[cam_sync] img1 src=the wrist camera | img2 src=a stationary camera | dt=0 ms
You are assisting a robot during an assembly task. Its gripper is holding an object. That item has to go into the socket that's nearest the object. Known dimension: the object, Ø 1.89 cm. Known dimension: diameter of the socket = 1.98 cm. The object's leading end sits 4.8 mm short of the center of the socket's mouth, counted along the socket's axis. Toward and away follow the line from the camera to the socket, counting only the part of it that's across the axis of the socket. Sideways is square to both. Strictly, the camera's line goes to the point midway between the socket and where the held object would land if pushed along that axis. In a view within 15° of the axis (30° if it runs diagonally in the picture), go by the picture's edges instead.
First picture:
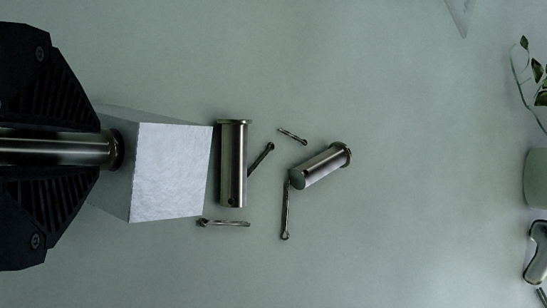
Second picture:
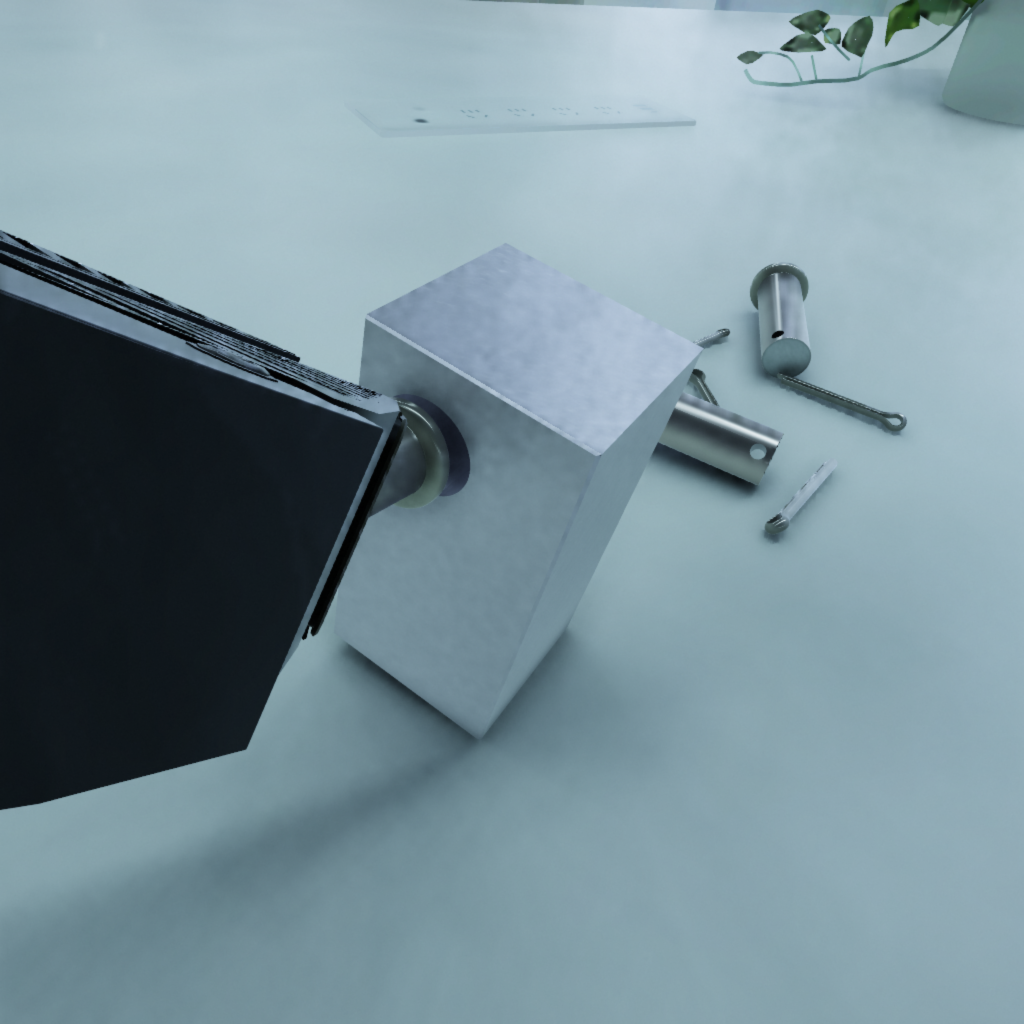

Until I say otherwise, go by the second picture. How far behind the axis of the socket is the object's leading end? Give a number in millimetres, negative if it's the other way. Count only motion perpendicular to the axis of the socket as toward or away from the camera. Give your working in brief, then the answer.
The second picture: leading end at (405, 451), socket at (423, 446)
The first picture: leading end at (104, 149), socket at (112, 149)
Let g be the gap along the axis, d the offset away from the second picture's camera, and s the offset downward in the second picture
s ≈ -1.2 mm
In the second picture it looks 2.8 mm out along the axis: 0.76 g + 0.65 d = 2.8
In the first picture it looks -0.1 mm across the axis (down is positive): -0.64 d + 0.77 s = -0.1
Solving: g = 4.8 mm, d = -1.3 mm
So: -1.3
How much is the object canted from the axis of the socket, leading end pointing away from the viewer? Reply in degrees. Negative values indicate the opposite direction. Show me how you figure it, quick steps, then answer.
If it were straight, the object would be seen about 51° from end-on
It's seen about 44° from end-on
Its back end leans 51 - 44 = 7° toward the viewer, so its leading end points away from the viewer
So: 7
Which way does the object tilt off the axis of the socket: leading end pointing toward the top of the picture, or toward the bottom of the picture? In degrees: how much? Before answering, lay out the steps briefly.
Leading end at (405, 451)
10 mm back along its center line: (365, 470)
If it were straight, that would be at (365, 480)
The difference has a component of 8.4 px toward the top of the picture
At about 6.44 px/mm, that's 8.4 / 6.44 = 1.3 mm
Its back end leans asin(1.3 / 10) = 7° that way, so its leading end points toward the bottom of the picture
So: down, 7°
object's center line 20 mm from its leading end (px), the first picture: (66, 148)
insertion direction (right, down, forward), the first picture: [0.66, 0.00, 0.75]
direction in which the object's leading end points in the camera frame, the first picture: [0.51, 0.01, 0.86]
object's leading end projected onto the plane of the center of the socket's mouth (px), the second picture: (422, 438)
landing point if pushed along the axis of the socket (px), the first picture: (114, 149)
